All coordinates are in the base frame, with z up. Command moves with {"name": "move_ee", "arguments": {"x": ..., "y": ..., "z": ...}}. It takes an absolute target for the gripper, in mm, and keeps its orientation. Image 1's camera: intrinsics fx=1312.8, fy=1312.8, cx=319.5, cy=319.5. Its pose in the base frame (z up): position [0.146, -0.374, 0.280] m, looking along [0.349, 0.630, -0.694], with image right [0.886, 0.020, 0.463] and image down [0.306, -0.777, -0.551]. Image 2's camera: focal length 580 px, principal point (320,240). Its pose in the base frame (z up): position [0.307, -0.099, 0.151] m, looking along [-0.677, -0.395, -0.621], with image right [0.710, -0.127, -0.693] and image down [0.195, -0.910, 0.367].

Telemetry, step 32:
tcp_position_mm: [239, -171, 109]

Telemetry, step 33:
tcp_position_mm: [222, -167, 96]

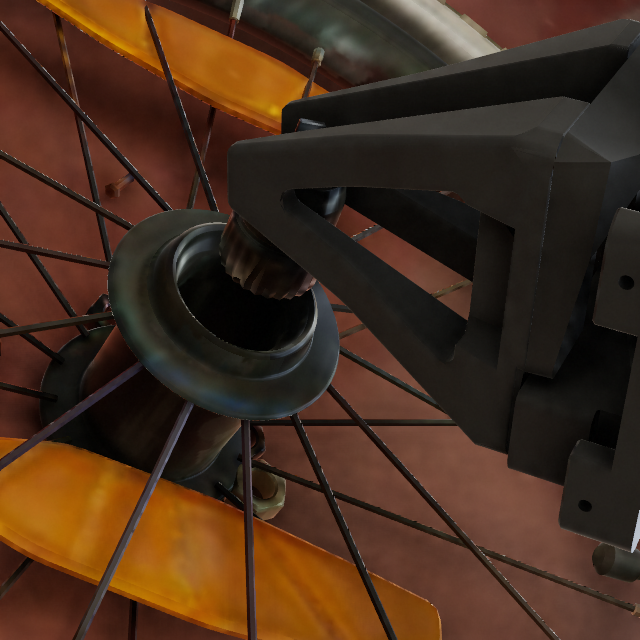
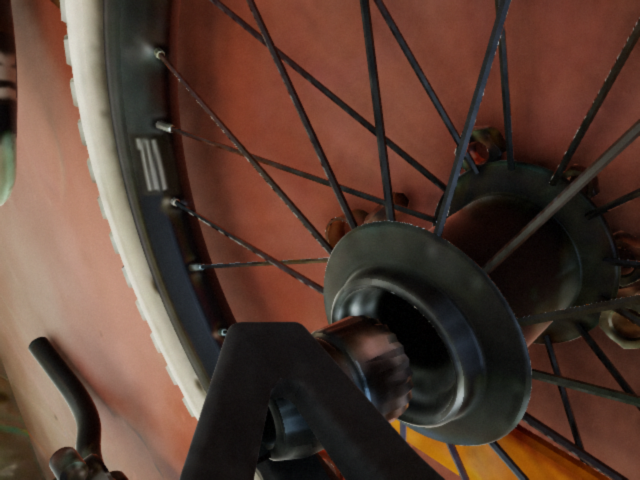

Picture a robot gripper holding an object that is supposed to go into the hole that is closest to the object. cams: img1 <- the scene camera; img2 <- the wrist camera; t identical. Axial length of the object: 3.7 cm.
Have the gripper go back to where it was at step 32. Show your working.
Now at [222, -167, 96]
Move by [17, -4, 13]
x: 222 + 17 = 239
y: -167 - 4 = -171
z: 96 + 13 = 109
Answer: {"name": "move_ee", "arguments": {"x": 239, "y": -171, "z": 109}}
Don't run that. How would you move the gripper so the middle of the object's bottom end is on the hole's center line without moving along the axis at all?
{"name": "move_ee", "arguments": {"x": 220, "y": -169, "z": 96}}
